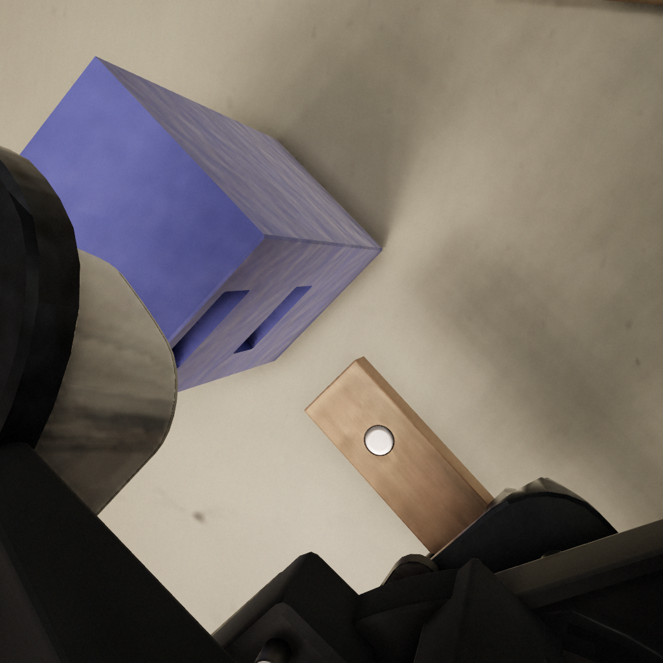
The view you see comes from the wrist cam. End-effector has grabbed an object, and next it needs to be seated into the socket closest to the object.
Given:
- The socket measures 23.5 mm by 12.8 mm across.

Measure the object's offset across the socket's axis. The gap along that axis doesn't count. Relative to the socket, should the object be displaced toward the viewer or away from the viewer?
Away from the viewer
